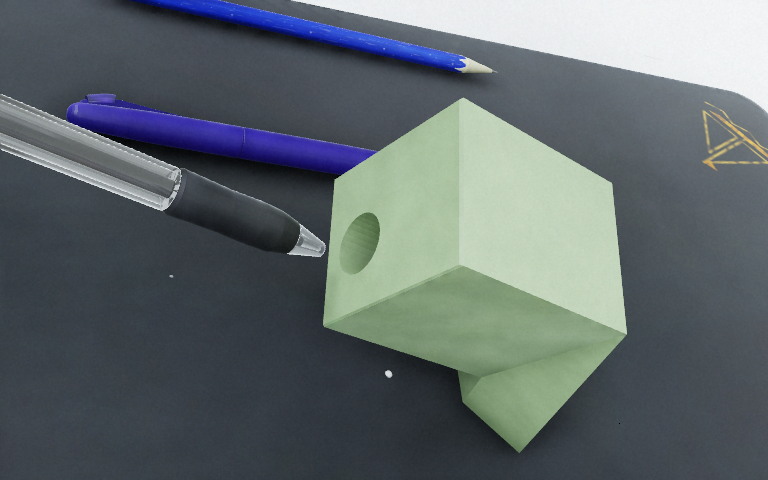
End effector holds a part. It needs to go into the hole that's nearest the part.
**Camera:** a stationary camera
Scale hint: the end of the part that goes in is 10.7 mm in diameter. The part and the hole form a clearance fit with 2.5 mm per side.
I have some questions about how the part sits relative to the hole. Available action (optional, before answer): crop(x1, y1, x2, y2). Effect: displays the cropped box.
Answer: crop(140, 130, 420, 410)
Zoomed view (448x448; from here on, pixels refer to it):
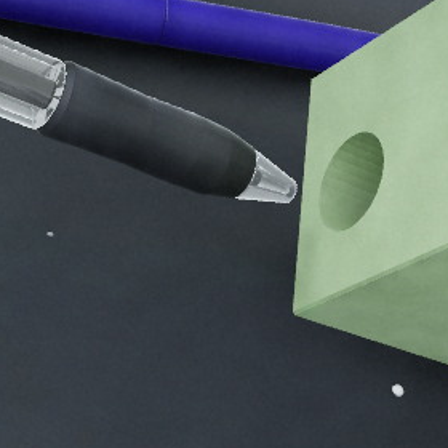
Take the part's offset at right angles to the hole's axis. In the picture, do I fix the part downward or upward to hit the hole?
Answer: Fix it upward in the picture.
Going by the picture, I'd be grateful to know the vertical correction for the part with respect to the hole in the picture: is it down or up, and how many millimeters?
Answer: Up, 4.8 mm
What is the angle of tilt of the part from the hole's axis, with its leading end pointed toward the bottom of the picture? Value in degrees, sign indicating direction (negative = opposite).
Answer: 1
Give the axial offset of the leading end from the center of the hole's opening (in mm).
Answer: 5.2 mm
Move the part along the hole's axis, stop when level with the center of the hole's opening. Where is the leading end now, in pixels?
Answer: (318, 202)
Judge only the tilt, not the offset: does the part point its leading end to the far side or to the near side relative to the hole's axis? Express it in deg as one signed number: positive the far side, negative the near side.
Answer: 0
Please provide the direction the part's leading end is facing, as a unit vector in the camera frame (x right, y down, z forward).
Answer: [0.77, 0.33, 0.55]
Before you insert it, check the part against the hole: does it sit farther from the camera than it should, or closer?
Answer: Farther
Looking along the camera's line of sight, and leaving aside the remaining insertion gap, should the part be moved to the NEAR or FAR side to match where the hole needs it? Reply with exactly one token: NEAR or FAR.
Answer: NEAR
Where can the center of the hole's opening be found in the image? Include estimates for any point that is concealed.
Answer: (350, 181)
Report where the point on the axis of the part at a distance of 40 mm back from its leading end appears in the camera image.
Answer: (48, 94)
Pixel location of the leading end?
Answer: (290, 192)
